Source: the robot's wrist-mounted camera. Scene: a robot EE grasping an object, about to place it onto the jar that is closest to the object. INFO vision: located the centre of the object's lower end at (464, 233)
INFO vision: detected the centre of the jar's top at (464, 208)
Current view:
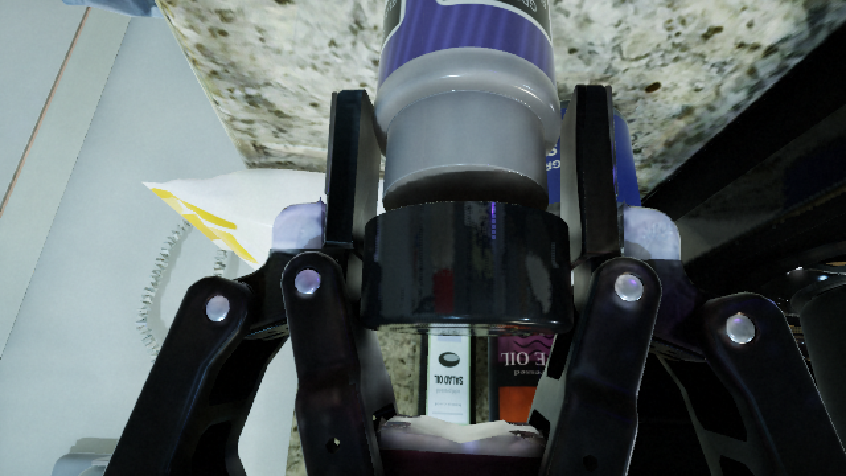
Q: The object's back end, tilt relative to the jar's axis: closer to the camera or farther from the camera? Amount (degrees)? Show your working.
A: Leading end at (464, 233)
20 mm back along its center line: (464, 323)
If it were straight, that would be at (464, 322)
The difference has a component of 2.6 px farther from the camera
At about 0.98 px/mm, that's 2.6 / 0.98 = 2.7 mm
Its back end leans asin(2.7 / 20) = 8° that way, so its leading end points closer to the camera
=> Farther, 8°

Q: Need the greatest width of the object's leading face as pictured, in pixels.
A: 204 px

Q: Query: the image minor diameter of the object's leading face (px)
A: 55 px

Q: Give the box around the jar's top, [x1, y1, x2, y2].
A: [381, 165, 549, 239]

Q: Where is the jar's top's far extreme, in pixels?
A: (463, 239)

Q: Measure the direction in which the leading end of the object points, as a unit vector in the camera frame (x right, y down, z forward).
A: [0.02, -0.97, 0.25]

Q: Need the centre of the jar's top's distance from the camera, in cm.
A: 10.7 cm

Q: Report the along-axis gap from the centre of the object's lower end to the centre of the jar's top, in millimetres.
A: 7.4 mm

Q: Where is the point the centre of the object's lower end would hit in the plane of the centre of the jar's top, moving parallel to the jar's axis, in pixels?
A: (464, 204)
